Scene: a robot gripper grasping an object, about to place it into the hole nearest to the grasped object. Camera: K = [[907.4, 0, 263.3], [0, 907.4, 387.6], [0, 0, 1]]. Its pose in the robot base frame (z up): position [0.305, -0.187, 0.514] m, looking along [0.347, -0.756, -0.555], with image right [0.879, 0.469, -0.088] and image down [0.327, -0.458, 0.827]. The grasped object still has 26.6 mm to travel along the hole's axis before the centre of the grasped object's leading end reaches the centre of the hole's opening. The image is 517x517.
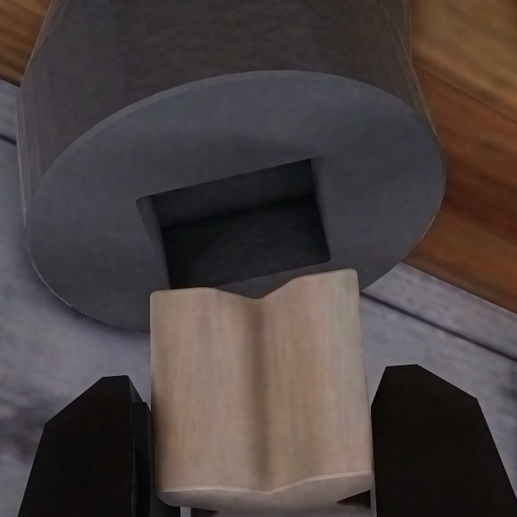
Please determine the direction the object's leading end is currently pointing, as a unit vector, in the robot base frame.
[-0.23, 0.15, -0.96]
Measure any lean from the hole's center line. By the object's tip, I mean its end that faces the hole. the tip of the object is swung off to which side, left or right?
right
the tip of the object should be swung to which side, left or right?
left
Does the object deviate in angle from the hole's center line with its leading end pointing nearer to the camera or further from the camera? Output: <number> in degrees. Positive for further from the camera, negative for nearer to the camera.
-5
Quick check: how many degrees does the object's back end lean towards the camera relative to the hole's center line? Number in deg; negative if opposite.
-5
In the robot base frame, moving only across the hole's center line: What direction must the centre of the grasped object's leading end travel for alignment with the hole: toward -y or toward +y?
-y
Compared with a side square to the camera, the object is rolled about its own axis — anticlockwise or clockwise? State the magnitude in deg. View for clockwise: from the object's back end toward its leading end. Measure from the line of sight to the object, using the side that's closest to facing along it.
Anticlockwise, 7 degrees
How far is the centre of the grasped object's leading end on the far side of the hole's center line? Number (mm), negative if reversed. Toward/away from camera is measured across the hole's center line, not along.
-18
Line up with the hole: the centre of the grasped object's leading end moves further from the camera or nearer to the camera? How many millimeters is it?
Further, 18 mm
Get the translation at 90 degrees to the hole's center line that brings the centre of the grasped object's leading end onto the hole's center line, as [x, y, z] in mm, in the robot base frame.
[8.9, -15.1, -2.8]
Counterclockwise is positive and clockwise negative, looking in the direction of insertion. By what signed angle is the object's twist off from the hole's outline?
+3°
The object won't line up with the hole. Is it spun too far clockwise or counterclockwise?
It's spun 3° too far counterclockwise.
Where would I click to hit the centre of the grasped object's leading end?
(265,321)
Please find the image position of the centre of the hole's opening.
(241,232)
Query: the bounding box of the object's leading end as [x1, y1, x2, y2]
[147, 266, 364, 365]
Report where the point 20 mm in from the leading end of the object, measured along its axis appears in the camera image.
(273,472)
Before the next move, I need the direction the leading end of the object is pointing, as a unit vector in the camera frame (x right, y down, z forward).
[-0.05, -0.94, 0.34]
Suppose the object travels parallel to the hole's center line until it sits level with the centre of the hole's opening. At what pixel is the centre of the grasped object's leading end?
(230,159)
